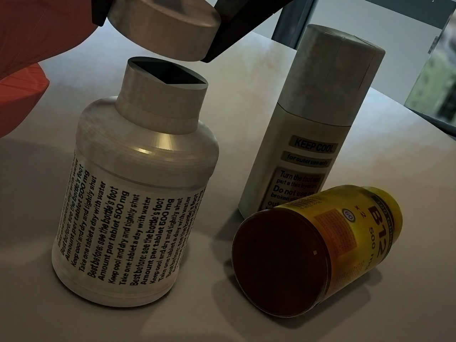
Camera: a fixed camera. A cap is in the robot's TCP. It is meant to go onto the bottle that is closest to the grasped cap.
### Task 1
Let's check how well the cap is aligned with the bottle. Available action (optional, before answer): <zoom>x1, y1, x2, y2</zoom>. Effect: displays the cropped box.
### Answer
<zoom>40, 0, 250, 210</zoom>
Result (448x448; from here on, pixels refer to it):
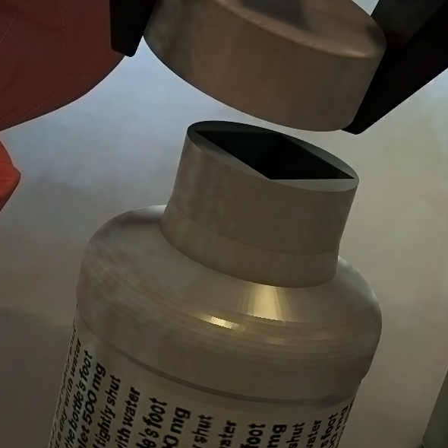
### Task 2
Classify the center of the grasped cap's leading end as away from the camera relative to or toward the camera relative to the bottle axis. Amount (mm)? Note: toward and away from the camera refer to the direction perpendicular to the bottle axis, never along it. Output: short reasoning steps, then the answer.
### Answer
Leading end at (252,69), bottle at (274,154)
Gap along the axis ≈ 11.6 mm
Pushed straight on, it lands at (236,131)
Its miss has a component of 11.1 px away from the camera
Scale that way ≈ 1.53 px/mm
Offset = 11.1 / 1.53 = 7.3 mm
Answer: 7.3 mm away
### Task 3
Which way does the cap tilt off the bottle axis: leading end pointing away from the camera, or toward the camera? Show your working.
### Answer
If it were straight, the cap would be seen about 78° from end-on
It's seen about 70° from end-on
Its top leans 78 - 70 = 8° toward the camera, so its leading end points away from the camera
Answer: Away
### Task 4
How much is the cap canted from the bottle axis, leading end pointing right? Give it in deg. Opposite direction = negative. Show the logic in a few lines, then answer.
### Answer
Leading end at (252,69)
10 mm back along its center line: (272,16)
If it were straight, that would be at (266,12)
The difference has a component of 7.1 px right
At about 5.96 px/mm, that's 7.1 / 5.96 = 1.2 mm
Its top leans asin(1.2 / 10) = 7° that way, so its leading end points left
Answer: -7
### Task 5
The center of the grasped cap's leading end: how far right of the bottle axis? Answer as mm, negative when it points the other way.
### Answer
-7.6
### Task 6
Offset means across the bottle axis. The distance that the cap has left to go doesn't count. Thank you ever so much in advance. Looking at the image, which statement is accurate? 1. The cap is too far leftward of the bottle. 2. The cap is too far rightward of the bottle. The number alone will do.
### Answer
1
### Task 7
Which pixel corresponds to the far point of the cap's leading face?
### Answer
(265,34)
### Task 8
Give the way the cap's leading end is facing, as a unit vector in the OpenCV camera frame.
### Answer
[-0.43, 0.74, 0.52]
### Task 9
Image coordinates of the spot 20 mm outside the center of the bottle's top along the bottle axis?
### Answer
(305,42)
